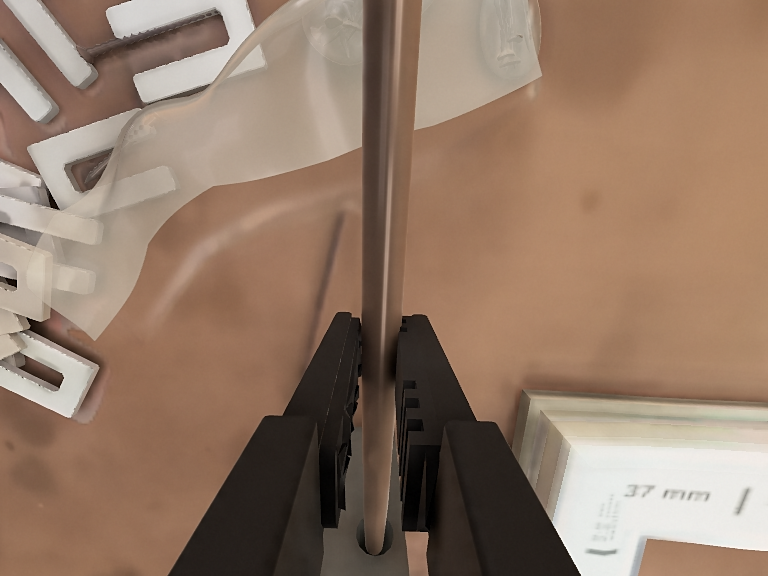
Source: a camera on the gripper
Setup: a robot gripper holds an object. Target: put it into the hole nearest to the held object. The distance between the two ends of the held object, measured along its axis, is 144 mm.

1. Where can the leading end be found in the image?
[374, 546]
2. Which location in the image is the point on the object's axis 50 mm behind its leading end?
[377, 426]
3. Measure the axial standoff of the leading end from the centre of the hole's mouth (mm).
2 mm
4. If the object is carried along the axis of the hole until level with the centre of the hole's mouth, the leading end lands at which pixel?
[373, 551]
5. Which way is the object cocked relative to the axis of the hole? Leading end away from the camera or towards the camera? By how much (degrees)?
Away, 7°
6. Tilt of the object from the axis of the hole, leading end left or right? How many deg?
Right, 1°
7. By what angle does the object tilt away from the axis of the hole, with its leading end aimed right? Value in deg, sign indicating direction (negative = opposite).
1
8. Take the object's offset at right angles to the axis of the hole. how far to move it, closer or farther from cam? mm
farther, 5 mm
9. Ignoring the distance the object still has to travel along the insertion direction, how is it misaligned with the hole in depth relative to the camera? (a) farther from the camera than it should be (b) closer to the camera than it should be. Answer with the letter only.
b
